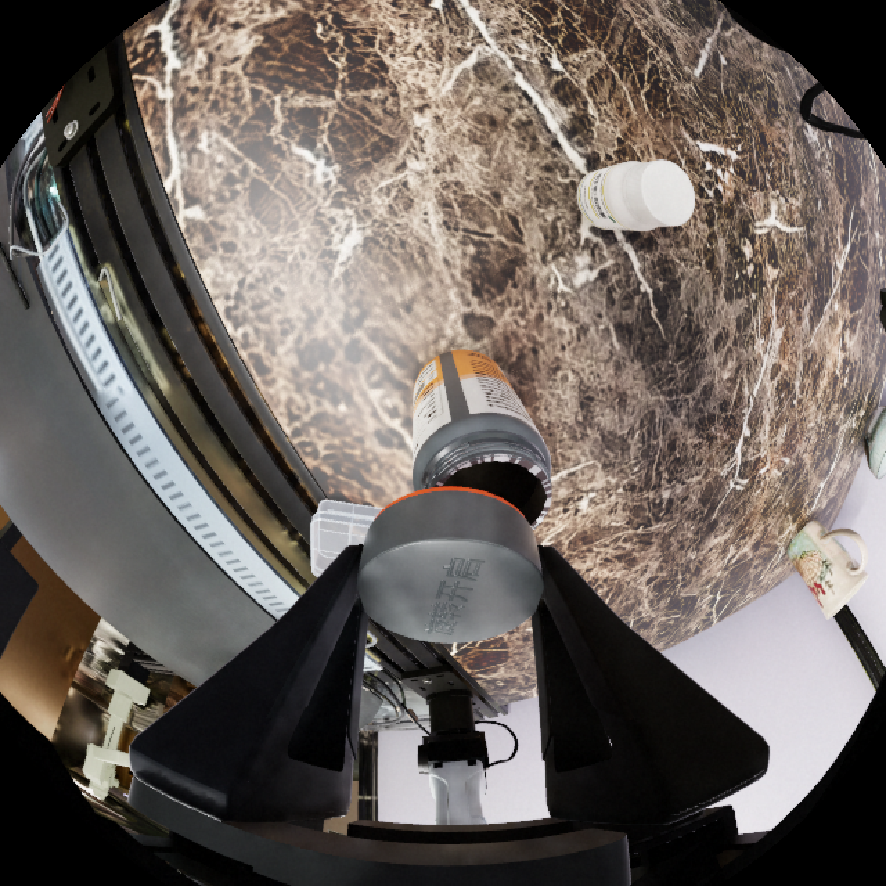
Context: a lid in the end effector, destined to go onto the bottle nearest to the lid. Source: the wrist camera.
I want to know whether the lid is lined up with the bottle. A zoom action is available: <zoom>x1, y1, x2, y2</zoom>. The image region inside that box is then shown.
<zoom>280, 340, 640, 700</zoom>
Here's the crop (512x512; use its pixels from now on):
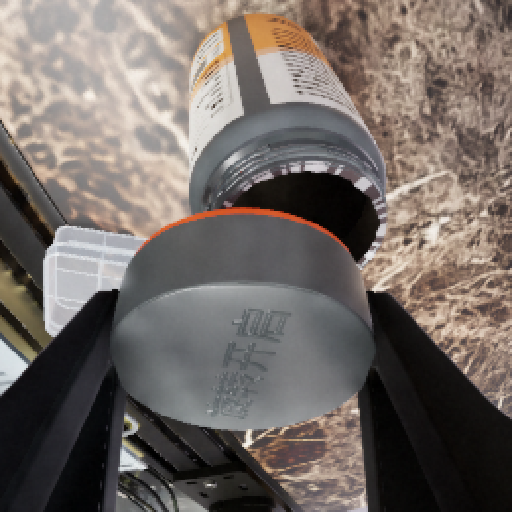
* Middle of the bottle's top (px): (300, 237)
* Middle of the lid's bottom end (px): (242, 298)
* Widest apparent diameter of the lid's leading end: 234 px
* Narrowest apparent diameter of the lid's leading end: 156 px
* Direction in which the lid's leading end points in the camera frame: [0.02, -0.52, 0.85]
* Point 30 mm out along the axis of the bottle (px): (325, 337)
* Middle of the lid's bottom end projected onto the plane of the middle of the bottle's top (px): (236, 244)
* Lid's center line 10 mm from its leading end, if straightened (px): (246, 335)
